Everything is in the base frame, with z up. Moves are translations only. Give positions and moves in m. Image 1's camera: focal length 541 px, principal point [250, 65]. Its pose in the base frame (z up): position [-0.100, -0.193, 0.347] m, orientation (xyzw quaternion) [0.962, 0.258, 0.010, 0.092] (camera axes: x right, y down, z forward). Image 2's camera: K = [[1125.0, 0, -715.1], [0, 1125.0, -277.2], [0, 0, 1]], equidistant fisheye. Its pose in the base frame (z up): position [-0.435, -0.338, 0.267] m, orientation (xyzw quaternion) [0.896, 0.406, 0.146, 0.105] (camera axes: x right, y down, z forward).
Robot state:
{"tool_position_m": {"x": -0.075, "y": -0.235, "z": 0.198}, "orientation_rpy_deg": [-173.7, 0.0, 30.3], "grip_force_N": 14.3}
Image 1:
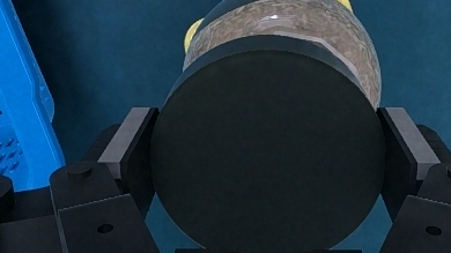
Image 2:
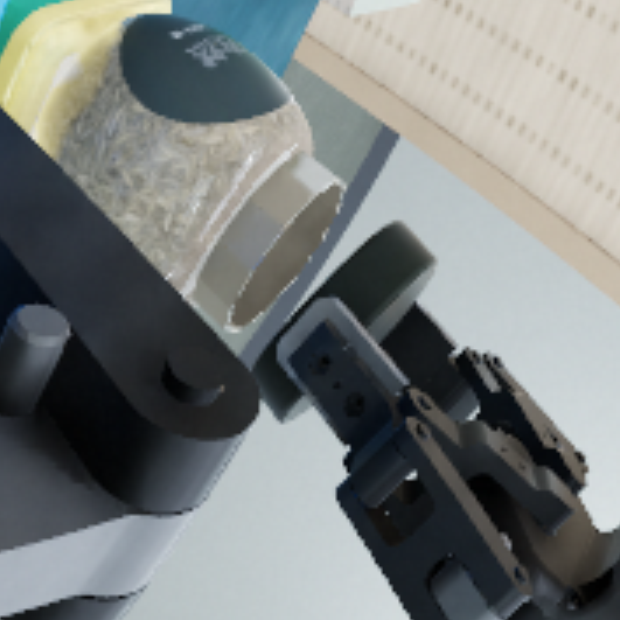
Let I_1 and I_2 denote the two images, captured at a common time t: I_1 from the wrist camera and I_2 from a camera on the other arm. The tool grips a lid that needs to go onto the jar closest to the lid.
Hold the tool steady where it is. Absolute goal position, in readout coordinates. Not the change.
{"x": -0.075, "y": -0.235, "z": 0.198}
